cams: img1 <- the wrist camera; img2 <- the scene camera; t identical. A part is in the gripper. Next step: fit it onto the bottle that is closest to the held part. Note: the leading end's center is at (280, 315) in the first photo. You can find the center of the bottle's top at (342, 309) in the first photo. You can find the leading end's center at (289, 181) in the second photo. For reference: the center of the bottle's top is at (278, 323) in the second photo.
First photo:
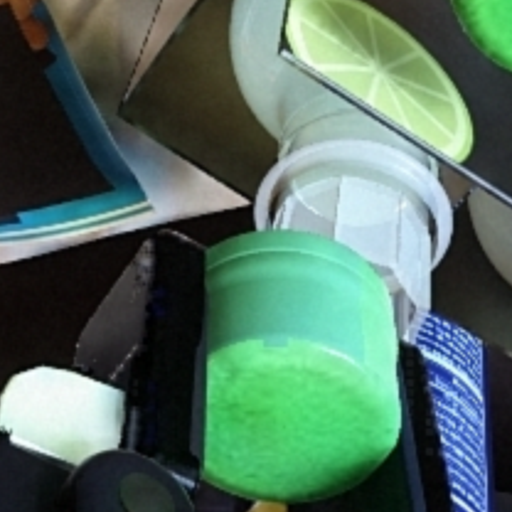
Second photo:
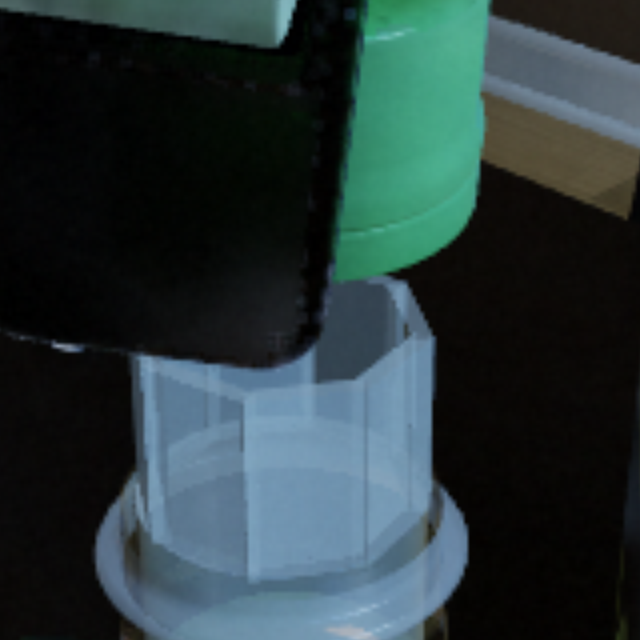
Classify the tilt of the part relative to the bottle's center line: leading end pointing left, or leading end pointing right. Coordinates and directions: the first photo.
left
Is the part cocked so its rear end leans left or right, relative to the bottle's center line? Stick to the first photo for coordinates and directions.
right
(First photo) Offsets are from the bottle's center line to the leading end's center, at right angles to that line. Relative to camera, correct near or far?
Far
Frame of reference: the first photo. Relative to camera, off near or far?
Near
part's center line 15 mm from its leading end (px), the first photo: (281, 411)
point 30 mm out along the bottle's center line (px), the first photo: (321, 507)
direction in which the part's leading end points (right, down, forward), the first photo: [0.08, -0.53, 0.84]
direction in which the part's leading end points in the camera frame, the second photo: [-0.09, 0.82, 0.57]
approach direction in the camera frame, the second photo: [-0.03, 0.88, 0.48]
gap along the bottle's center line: 6.7 mm
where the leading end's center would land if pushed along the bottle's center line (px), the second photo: (291, 268)
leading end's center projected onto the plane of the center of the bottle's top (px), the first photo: (286, 277)
